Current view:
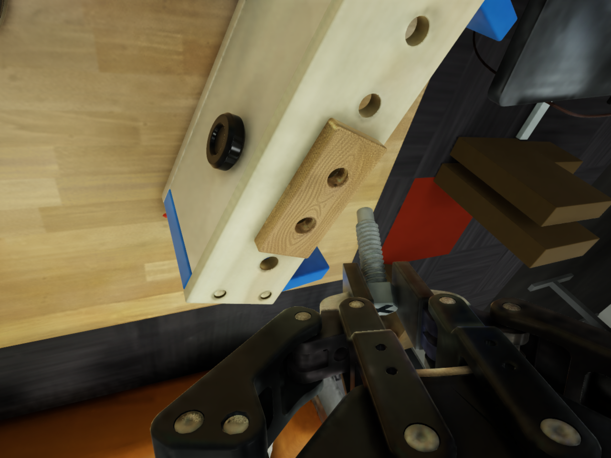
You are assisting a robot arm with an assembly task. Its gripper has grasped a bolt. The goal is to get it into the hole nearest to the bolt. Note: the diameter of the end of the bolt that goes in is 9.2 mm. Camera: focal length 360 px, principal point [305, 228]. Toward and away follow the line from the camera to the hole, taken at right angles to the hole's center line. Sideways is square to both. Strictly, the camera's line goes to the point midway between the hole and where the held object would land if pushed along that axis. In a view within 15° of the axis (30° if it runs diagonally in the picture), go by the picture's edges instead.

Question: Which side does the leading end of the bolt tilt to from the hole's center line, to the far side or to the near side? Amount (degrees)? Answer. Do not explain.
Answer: 2° to the near side
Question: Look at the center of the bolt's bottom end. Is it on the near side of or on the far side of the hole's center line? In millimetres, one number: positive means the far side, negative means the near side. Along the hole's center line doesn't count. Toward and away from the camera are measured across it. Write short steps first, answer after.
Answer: Leading end at [364, 211], hole at [338, 178]
Gap along the axis ≈ 29.6 mm
Pushed straight in, it lands at [338, 178]
Its miss has a component of 0.6 px to the far side
Scale that way ≈ 1.22 px/mm
Offset = 0.6 / 1.22 = 0.5 mm
=> 0.5
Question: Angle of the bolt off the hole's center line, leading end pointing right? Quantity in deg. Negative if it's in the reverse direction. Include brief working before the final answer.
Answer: Leading end at [364, 211]
50 mm back along its center line: [378, 305]
If it were straight, that would be at [423, 284]
The difference has a component of 49.0 px left
At about 2.31 px/mm, that's 49.0 / 2.31 = 21.2 mm
Its rear end leans asin(21.2 / 50) = 25° that way, so its leading end points right
=> 25
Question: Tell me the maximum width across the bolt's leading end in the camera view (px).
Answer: 17
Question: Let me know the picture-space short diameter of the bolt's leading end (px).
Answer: 9
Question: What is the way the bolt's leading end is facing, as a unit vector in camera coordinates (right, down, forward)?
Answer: [-0.04, -0.86, 0.50]
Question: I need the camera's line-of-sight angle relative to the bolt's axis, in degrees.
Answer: 58
